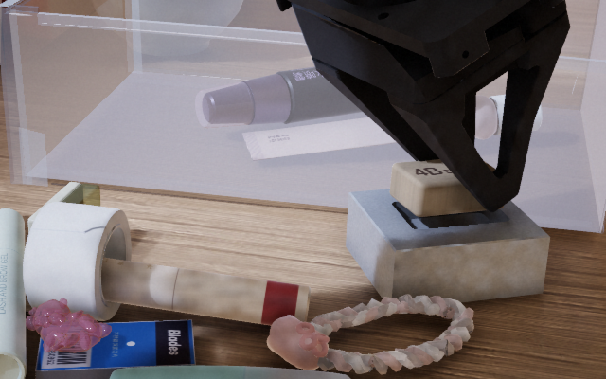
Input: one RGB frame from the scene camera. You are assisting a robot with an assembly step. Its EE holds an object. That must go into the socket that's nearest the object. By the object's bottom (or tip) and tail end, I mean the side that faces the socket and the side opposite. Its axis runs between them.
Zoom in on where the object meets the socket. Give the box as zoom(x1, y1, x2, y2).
zoom(360, 70, 580, 290)
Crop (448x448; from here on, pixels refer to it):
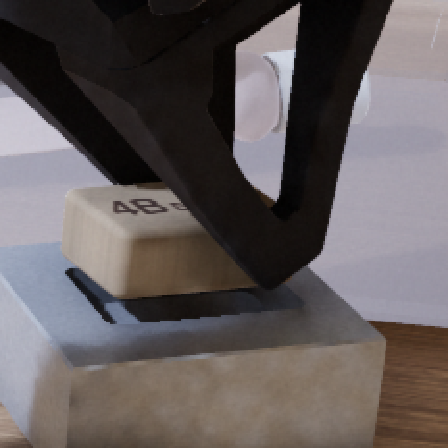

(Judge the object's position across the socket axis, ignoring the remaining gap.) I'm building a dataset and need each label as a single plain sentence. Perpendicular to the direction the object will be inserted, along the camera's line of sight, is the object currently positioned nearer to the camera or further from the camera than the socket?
It is positioned further from the camera.

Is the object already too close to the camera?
No

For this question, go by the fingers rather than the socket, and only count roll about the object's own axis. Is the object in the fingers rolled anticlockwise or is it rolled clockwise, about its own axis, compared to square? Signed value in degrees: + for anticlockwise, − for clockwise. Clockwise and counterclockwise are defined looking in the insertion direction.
-10

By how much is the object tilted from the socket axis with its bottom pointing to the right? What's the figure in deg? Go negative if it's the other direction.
-2

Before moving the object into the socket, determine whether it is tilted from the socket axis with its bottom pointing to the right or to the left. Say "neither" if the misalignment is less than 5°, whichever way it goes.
neither

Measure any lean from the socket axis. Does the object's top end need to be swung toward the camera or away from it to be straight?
The top end needs to be swung toward the camera.

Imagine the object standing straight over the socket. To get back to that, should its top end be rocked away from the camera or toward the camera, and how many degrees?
Toward the camera, 3 degrees.

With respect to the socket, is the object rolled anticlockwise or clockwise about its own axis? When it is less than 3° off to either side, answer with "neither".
Anticlockwise

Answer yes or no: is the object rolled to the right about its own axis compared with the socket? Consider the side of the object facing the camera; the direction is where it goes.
Yes

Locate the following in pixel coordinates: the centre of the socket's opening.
(183, 287)

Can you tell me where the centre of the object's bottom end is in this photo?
(175, 269)

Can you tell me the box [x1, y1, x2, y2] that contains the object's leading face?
[55, 238, 296, 303]

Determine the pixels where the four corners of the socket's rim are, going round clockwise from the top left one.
(61, 268), (252, 251), (309, 307), (110, 326)

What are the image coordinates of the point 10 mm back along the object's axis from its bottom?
(181, 220)

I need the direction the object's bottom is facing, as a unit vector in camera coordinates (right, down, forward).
[-0.07, 0.93, 0.36]

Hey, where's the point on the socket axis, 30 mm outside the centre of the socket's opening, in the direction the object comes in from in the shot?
(197, 139)

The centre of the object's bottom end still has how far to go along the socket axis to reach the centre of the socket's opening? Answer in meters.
0.003 m

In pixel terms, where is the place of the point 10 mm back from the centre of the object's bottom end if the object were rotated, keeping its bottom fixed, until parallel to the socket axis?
(179, 221)
